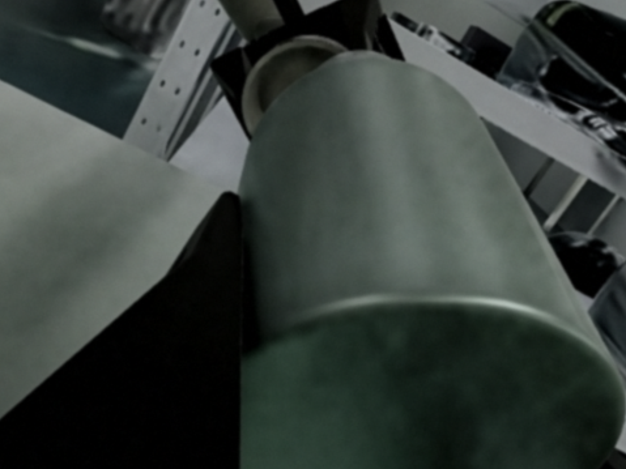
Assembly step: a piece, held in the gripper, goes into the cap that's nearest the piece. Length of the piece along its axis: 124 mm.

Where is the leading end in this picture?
[359, 102]
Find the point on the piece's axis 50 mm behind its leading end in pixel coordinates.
[369, 181]
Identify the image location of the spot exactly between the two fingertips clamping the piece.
[352, 273]
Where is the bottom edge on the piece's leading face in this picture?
[358, 150]
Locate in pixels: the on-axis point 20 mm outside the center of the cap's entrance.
[304, 117]
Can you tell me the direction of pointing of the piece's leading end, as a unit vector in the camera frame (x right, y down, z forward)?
[-0.03, -0.50, 0.86]
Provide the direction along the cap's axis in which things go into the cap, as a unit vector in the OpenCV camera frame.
[-0.02, -0.25, 0.97]
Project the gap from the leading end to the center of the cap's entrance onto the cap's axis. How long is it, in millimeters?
Hard to tell when looking along the axis: probably 0 to 13 mm. A side view would help.
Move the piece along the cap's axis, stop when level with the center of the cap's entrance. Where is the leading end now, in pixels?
[358, 98]
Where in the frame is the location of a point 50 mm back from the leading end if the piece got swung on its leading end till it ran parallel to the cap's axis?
[368, 139]
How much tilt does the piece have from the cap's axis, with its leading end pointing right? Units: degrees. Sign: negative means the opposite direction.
-1
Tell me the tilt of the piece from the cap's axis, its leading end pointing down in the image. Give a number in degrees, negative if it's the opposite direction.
-15
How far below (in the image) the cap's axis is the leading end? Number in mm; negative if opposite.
-3.0
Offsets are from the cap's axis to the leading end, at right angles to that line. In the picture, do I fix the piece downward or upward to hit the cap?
Fix it downward in the picture.
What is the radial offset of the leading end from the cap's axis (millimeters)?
20.1 mm
